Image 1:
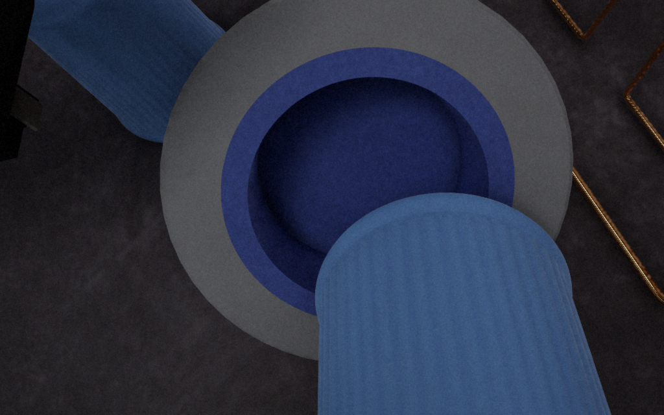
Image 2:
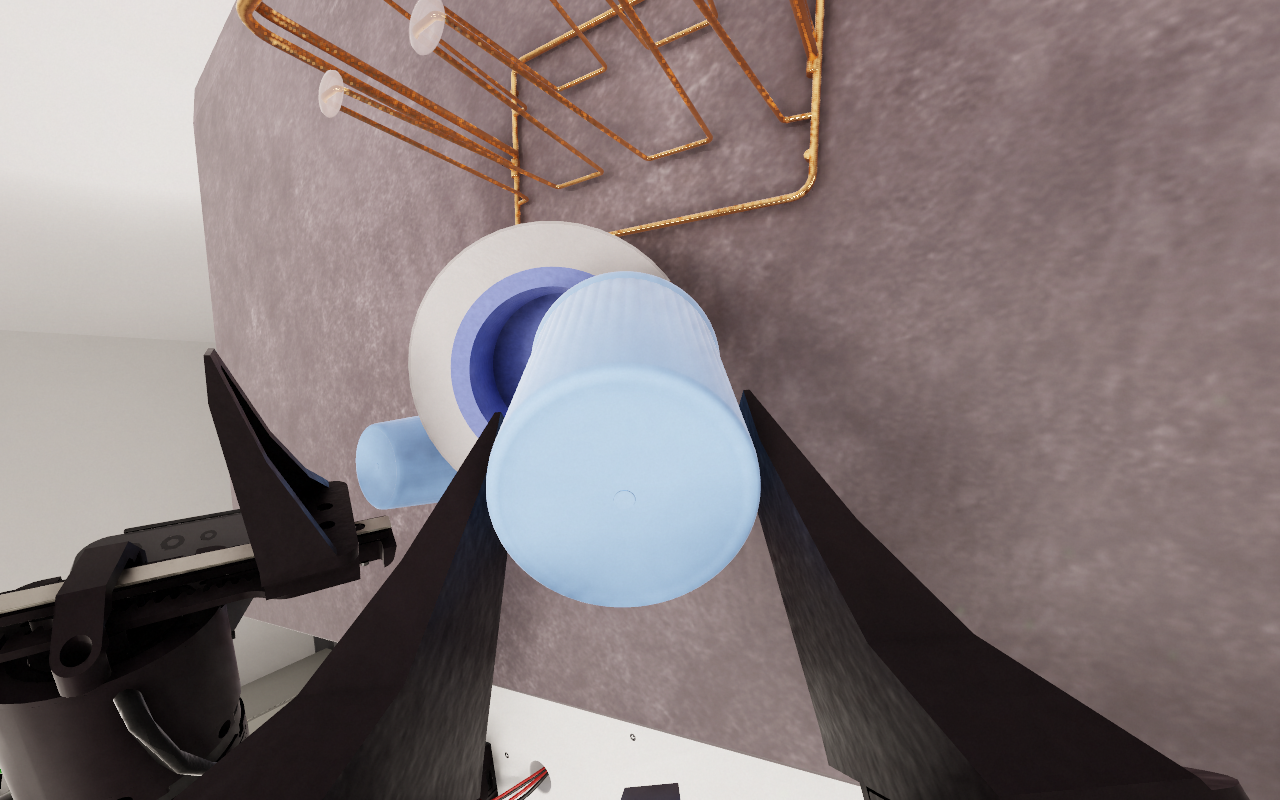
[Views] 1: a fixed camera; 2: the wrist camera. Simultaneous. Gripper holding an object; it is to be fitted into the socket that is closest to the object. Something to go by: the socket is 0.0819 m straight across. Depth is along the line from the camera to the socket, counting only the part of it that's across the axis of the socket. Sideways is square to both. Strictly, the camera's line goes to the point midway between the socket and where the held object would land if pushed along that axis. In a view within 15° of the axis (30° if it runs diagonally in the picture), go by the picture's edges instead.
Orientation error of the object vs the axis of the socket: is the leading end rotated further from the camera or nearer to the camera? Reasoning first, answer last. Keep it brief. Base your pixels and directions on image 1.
Leading end at [438, 303]
30 mm back along its center line: [449, 372]
If it were straight, that would be at [465, 366]
The difference has a component of 2.4 px further from the camera
At about 2.93 px/mm, that's 2.4 / 2.93 = 0.8 mm
Its back end leans asin(0.8 / 30) = 2° that way, so its leading end points nearer to the camera
So: Nearer

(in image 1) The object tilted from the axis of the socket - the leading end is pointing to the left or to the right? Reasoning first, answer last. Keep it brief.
Leading end at [438, 303]
30 mm back along its center line: [449, 372]
If it were straight, that would be at [465, 366]
The difference has a component of 17.7 px to the left
At about 3.77 px/mm, that's 17.7 / 3.77 = 4.7 mm
Its back end leans asin(4.7 / 30) = 9° that way, so its leading end points to the right
So: Right

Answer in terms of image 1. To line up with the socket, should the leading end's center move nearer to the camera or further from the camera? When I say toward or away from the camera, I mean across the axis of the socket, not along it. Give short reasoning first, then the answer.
Leading end at [438, 303], socket at [368, 200]
Gap along the axis ≈ 22.2 mm
Pushed straight in, it lands at [424, 268]
Its miss has a component of 83.1 px further from the camera
Scale that way ≈ 2.54 px/mm
Offset = 83.1 / 2.54 = 32.7 mm
So: Nearer
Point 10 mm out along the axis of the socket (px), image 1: [372, 211]
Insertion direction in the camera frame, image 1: [-0.04, -0.38, 0.92]
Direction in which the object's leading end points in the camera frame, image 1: [0.10, -0.46, 0.88]
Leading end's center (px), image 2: [626, 368]
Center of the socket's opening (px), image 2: [555, 374]
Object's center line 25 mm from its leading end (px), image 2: [626, 385]
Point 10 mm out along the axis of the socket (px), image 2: [552, 376]
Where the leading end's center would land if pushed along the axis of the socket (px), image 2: [626, 364]

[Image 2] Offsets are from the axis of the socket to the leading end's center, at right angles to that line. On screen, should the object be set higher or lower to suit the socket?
lower

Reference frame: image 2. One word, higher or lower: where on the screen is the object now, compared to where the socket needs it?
higher
